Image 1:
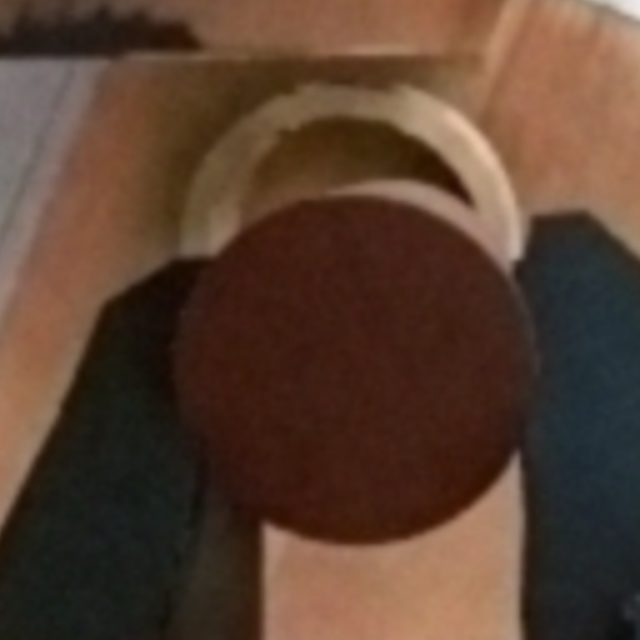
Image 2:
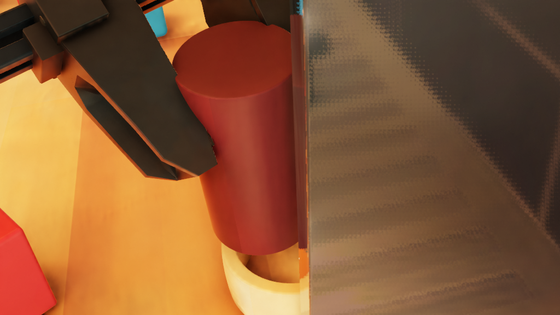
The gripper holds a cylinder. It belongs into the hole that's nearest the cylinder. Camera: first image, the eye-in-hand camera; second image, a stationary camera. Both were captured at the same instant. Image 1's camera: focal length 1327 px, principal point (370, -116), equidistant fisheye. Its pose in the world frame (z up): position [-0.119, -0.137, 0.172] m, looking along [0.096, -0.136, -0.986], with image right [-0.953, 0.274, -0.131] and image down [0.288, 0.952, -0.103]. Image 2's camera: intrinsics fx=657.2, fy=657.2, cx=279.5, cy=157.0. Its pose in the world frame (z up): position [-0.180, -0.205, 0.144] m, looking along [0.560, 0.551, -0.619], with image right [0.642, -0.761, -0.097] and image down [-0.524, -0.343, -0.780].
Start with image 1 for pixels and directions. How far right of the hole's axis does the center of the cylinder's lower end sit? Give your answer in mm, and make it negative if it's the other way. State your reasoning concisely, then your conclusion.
Leading end at (391, 300), hole at (343, 253)
Gap along the axis ≈ 9.6 mm
Pushed straight in, it lands at (401, 283)
Its miss has a component of 57.5 px right
Scale that way ≈ 8.38 px/mm
Offset = 57.5 / 8.38 = 6.9 mm
So: 6.9
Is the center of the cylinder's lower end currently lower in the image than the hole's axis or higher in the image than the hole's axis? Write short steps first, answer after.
Leading end at (391, 300), hole at (343, 253)
Gap along the axis ≈ 9.6 mm
Pushed straight in, it lands at (401, 283)
Its miss has a component of 28.5 px down in the image
Scale that way ≈ 8.19 px/mm
Offset = 28.5 / 8.19 = 3.5 mm
So: Lower
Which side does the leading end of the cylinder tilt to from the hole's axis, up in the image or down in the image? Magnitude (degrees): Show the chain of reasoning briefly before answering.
Leading end at (391, 300)
50 mm back along its center line: (353, 373)
If it were straight, that would be at (314, 433)
The difference has a component of 61.2 px up in the image
At about 12.6 px/mm, that's 61.2 / 12.6 = 4.9 mm
Its rear end leans asin(4.9 / 50) = 6° that way, so its leading end points down in the image
So: Down, 6°
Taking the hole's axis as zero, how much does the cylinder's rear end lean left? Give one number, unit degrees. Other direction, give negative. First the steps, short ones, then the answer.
Leading end at (391, 300)
50 mm back along its center line: (353, 373)
If it were straight, that would be at (314, 433)
The difference has a component of 38.5 px right
At about 13.32 px/mm, that's 38.5 / 13.32 = 2.9 mm
Its rear end leans asin(2.9 / 50) = 3° that way, so its leading end points left
So: -3
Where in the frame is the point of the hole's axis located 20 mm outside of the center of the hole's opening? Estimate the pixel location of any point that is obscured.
(314, 286)
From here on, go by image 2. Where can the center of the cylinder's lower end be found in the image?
(262, 214)
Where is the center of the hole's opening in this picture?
(294, 235)
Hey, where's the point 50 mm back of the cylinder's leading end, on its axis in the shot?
(236, 59)
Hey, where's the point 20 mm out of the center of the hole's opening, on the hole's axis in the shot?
(288, 179)
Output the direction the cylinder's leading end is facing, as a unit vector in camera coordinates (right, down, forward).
[0.09, 0.70, 0.70]
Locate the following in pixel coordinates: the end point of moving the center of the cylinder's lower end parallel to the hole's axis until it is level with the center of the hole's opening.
(266, 239)
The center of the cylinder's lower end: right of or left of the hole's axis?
Left
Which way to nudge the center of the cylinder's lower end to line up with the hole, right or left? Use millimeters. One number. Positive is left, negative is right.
-7.7
